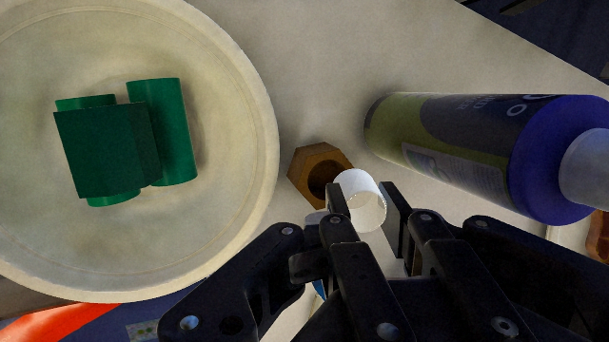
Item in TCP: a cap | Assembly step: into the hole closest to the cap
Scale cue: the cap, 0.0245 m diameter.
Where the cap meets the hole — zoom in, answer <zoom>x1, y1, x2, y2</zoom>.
<zoom>270, 100, 420, 250</zoom>
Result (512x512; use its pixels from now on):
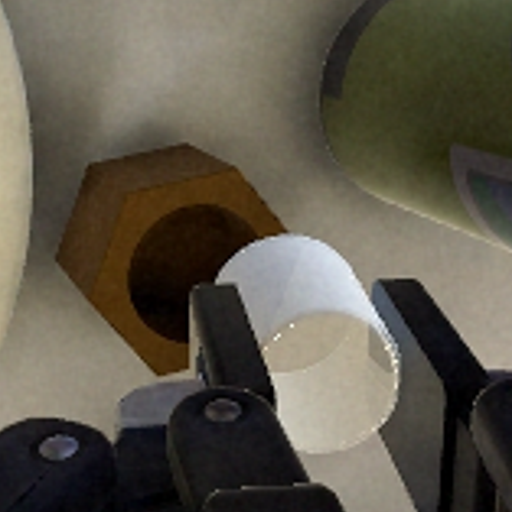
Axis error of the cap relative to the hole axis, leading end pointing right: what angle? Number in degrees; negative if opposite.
13
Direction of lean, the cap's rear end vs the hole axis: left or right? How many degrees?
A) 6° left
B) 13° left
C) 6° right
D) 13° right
B
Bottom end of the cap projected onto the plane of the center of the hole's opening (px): [213, 255]
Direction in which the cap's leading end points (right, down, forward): [-0.04, -0.28, 0.96]
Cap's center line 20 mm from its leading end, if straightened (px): [337, 346]
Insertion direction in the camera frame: [-0.25, -0.23, 0.94]
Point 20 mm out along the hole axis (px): [234, 304]
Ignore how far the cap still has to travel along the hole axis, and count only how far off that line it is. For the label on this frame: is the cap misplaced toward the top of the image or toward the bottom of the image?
Top
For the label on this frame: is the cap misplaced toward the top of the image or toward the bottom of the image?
Top
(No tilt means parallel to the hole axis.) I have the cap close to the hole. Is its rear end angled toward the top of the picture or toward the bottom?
Bottom
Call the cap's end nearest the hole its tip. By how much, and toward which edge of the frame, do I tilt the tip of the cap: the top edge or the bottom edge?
2° toward the bottom edge
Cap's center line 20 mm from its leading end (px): [308, 352]
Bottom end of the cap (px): [284, 307]
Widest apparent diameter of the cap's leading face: 152 px
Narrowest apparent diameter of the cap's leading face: 140 px
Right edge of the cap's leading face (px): [359, 306]
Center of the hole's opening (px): [197, 274]
